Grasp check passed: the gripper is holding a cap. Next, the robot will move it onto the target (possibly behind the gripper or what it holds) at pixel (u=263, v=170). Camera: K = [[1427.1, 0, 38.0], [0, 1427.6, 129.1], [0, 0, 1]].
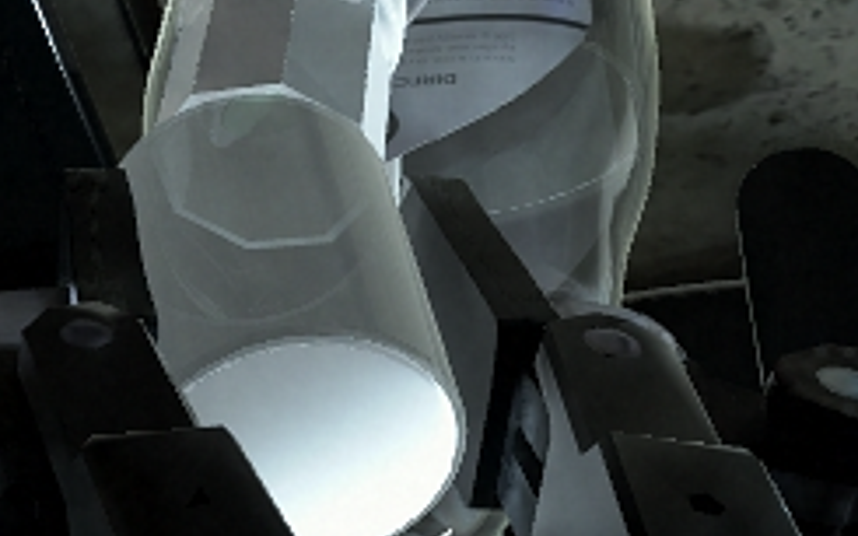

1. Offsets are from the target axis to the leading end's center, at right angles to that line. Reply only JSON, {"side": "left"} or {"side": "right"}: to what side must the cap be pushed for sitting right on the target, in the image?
{"side": "right"}

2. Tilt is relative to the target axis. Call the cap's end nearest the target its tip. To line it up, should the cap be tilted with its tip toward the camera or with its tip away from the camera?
Tilt it 10° with its tip toward the camera.

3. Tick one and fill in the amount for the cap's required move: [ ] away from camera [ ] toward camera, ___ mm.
Away from camera, 1.3 mm

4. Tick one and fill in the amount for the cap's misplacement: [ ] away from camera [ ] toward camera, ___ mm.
Toward camera, 1.3 mm

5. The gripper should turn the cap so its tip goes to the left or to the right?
So the tip goes to the right.

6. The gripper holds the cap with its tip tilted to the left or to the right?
The tip is tilted to the left.

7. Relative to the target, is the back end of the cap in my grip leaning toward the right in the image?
Yes
